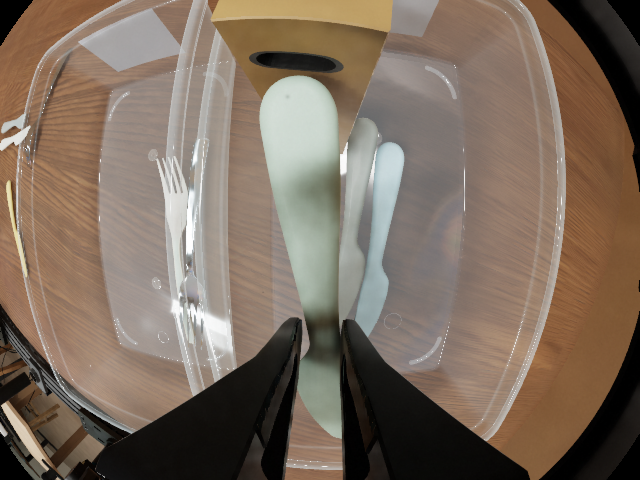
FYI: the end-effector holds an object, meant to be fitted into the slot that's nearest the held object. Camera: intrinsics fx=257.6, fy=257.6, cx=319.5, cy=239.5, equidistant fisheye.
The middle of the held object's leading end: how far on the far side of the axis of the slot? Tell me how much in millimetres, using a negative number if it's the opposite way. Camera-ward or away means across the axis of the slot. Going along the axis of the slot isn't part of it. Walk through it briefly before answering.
Leading end at [292, 76], slot at [295, 61]
Gap along the axis ≈ 4.1 mm
Pushed straight in, it lands at [295, 65]
Its miss has a component of 3.4 px away from the camera
Scale that way ≈ 1.61 px/mm
Offset = 3.4 / 1.61 = 2.1 mm
So: 2.1
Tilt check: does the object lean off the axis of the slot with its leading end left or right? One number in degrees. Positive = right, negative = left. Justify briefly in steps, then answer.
Leading end at [292, 76]
50 mm back along its center line: [312, 240]
If it were straight, that would be at [263, 247]
The difference has a component of 50.4 px right
At about 3.4 px/mm, that's 50.4 / 3.4 = 14.8 mm
Its rear end leans asin(14.8 / 50) = 17° that way, so its leading end points left
So: -17
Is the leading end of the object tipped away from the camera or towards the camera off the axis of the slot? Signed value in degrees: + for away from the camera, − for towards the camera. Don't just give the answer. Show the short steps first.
If it were straight, the object would be seen about 63° from end-on
It's seen about 72° from end-on
Its rear end leans 72 - 63 = 9° away from the camera, so its leading end points towards the camera
So: -9
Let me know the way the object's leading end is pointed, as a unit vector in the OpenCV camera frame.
[-0.11, -0.94, -0.33]
